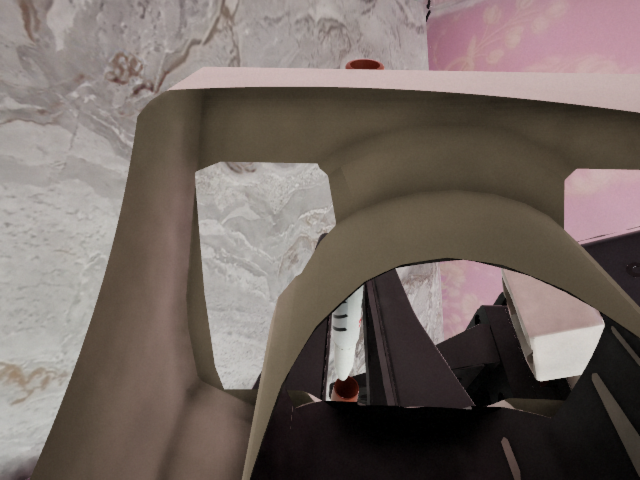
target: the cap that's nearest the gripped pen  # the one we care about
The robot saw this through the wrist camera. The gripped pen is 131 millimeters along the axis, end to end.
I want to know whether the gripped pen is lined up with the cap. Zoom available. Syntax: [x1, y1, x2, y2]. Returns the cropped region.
[290, 330, 390, 430]
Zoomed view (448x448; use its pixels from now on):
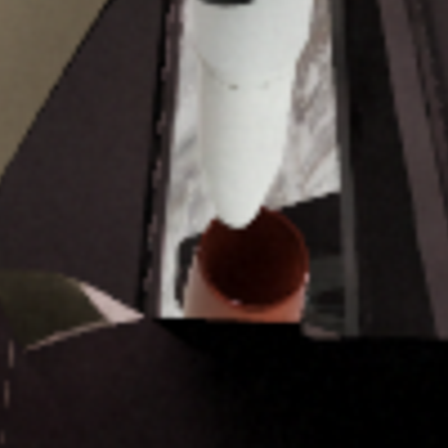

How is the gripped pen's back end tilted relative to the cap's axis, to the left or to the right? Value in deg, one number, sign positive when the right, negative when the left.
-4

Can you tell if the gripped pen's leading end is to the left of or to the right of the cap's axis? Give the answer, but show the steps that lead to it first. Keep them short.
Leading end at (234, 222), cap at (252, 257)
Gap along the axis ≈ 4.9 mm
Pushed straight in, it lands at (230, 244)
Its miss has a component of 24.4 px to the left
Scale that way ≈ 10.45 px/mm
Offset = 24.4 / 10.45 = 2.3 mm
Final answer: Left

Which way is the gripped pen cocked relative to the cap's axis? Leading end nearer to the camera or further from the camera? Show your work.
If it were straight, the gripped pen would be seen about 24° from end-on
It's seen about 30° from end-on
Its back end leans 30 - 24 = 6° further from the camera, so its leading end points nearer to the camera
Final answer: Nearer

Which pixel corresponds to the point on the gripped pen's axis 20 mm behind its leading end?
(242, 104)

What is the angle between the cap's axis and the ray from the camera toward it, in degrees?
23

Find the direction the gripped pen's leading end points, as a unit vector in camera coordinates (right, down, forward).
[0.00, 0.74, 0.67]

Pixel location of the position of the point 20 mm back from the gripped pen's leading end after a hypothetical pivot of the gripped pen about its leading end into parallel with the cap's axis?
(252, 126)

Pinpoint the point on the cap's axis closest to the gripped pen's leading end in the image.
(257, 235)
